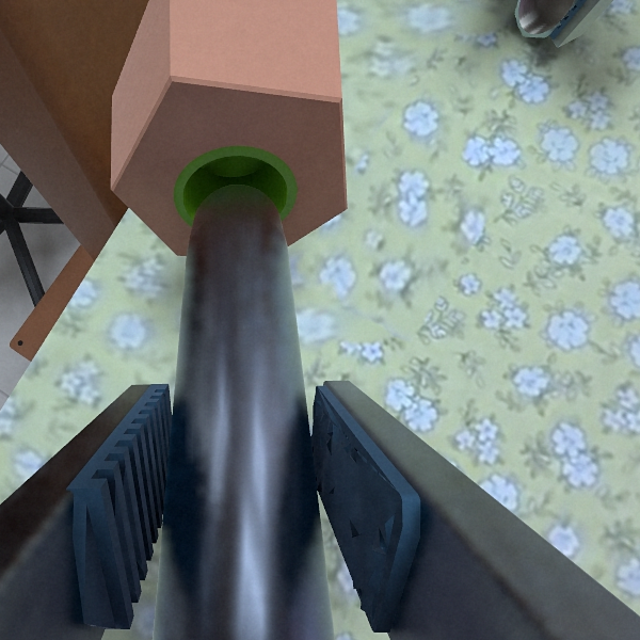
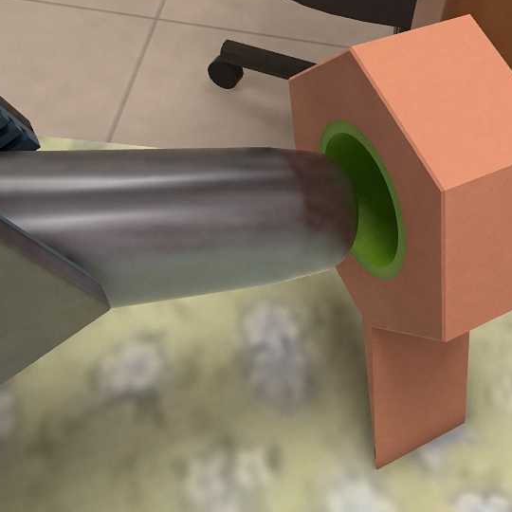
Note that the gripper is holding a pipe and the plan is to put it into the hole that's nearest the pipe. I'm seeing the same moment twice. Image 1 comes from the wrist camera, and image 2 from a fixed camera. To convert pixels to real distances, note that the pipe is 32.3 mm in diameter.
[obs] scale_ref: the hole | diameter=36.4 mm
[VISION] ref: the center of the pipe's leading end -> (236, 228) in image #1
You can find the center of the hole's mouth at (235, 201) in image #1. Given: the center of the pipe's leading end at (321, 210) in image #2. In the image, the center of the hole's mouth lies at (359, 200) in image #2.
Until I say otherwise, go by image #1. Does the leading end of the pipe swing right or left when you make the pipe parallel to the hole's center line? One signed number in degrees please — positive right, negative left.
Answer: 0

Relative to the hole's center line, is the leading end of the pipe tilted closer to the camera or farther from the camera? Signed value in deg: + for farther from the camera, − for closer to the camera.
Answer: +21

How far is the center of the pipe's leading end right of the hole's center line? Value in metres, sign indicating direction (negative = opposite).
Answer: +0.0003

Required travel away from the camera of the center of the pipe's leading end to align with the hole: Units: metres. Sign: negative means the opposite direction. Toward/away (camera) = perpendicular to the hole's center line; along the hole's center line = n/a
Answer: +0.0019
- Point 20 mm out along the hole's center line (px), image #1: (236, 255)
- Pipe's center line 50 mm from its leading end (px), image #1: (238, 345)
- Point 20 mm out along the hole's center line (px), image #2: (289, 226)
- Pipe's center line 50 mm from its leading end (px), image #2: (134, 226)
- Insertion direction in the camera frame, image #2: [0.85, -0.29, 0.44]
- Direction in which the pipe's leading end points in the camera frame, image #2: [0.75, -0.02, 0.67]
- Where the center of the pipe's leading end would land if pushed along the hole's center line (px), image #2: (360, 196)
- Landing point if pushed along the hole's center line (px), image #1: (235, 197)

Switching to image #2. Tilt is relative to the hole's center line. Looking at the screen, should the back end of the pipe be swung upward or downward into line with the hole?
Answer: downward

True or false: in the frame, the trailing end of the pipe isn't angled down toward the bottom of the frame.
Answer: True

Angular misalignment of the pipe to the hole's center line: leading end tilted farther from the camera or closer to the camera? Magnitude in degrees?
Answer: Farther, 17°

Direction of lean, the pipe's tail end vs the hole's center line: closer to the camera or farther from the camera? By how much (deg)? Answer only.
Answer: Closer, 17°
